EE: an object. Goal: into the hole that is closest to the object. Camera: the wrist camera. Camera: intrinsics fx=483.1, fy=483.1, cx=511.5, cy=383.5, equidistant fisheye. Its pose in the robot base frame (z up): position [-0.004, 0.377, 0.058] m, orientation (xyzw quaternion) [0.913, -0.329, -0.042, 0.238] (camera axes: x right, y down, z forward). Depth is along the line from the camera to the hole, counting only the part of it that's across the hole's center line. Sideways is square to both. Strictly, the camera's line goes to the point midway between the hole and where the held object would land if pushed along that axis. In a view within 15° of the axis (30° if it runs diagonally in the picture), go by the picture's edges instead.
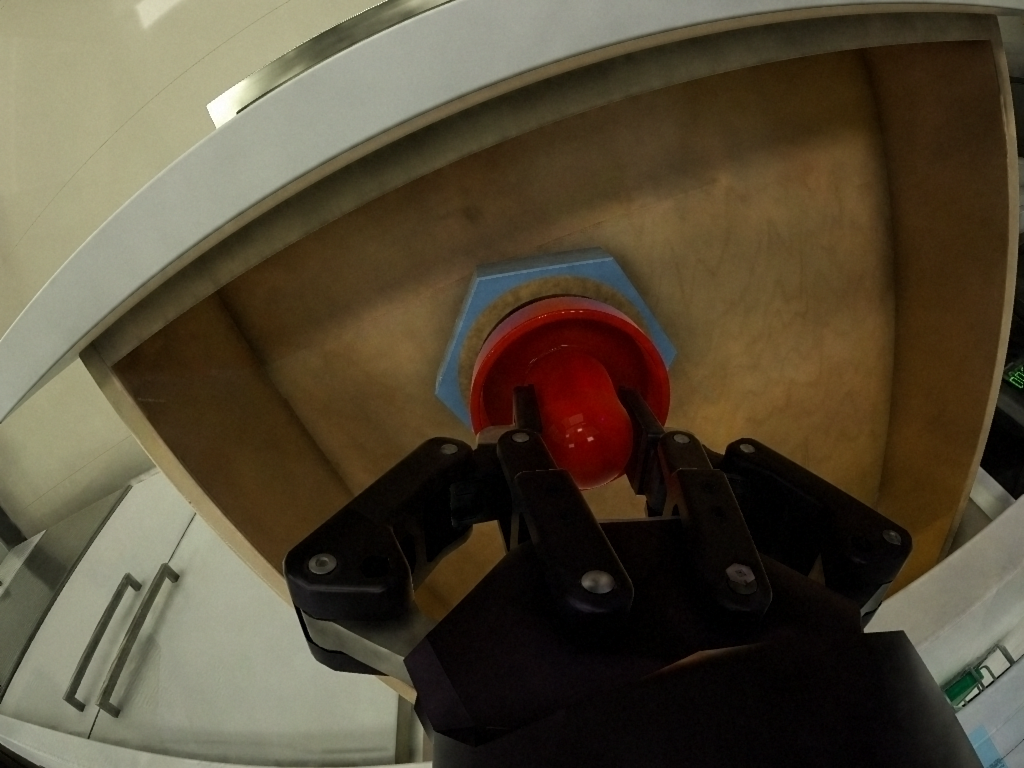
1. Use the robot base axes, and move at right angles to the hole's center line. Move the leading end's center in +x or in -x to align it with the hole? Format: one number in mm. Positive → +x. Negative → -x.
-3
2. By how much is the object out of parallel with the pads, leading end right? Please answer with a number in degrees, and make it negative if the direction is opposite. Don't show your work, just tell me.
0
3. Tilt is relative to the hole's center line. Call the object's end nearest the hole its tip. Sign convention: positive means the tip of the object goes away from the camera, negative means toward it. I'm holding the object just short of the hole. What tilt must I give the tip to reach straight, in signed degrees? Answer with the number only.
-5
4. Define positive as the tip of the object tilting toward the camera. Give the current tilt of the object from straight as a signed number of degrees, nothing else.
-5
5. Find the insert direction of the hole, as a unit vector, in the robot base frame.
[0.00, 0.00, -1.00]
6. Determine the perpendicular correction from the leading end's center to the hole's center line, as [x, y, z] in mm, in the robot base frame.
[-2.7, -7.2, 0.0]
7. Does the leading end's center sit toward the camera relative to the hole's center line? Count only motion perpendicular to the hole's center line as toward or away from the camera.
yes
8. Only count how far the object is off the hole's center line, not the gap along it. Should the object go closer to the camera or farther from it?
Farther
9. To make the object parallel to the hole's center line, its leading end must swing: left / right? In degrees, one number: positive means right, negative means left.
-1
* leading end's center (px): (565, 387)
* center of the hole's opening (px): (559, 373)
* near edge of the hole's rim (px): (530, 299)
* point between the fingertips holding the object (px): (574, 409)
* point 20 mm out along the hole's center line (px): (567, 394)
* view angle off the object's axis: 25°
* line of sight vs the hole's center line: 28°
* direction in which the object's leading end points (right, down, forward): [-0.03, -0.39, 0.92]
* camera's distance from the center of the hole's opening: 22.0 cm
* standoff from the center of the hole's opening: 27 mm
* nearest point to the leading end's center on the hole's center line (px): (570, 403)
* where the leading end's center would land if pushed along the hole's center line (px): (554, 359)
